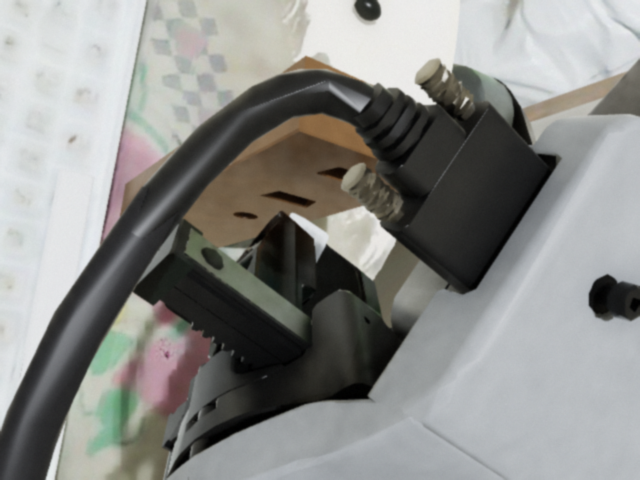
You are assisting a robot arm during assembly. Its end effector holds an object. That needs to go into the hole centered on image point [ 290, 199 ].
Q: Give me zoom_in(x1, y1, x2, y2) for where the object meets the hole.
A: zoom_in(220, 100, 420, 300)
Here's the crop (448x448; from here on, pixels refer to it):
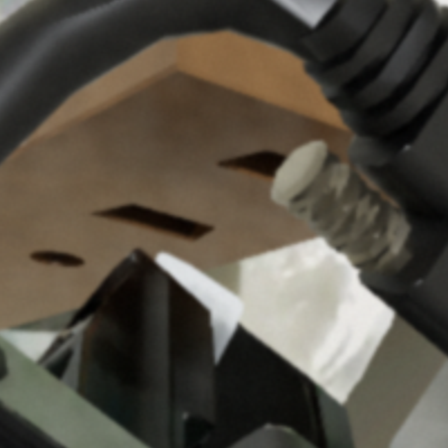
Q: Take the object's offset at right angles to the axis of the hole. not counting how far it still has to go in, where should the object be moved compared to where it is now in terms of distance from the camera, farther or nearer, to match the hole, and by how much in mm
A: farther, 11.3 mm
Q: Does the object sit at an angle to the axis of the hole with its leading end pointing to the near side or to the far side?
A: Far side
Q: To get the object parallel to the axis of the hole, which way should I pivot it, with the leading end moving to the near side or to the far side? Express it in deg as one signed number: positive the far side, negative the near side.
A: -2
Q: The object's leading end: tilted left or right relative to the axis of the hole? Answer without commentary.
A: Right
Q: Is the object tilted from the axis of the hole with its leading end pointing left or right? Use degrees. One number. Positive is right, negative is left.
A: 19
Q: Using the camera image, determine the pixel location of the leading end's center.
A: [209, 275]
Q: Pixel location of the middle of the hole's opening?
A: [158, 222]
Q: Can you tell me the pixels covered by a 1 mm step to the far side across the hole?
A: 1.7
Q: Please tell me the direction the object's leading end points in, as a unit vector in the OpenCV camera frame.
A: [0.41, -0.87, 0.26]
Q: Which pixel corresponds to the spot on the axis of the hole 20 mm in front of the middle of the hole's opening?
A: [146, 340]
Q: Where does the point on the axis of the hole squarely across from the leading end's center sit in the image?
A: [151, 287]
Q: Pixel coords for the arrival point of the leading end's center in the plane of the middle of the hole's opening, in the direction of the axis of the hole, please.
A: [215, 207]
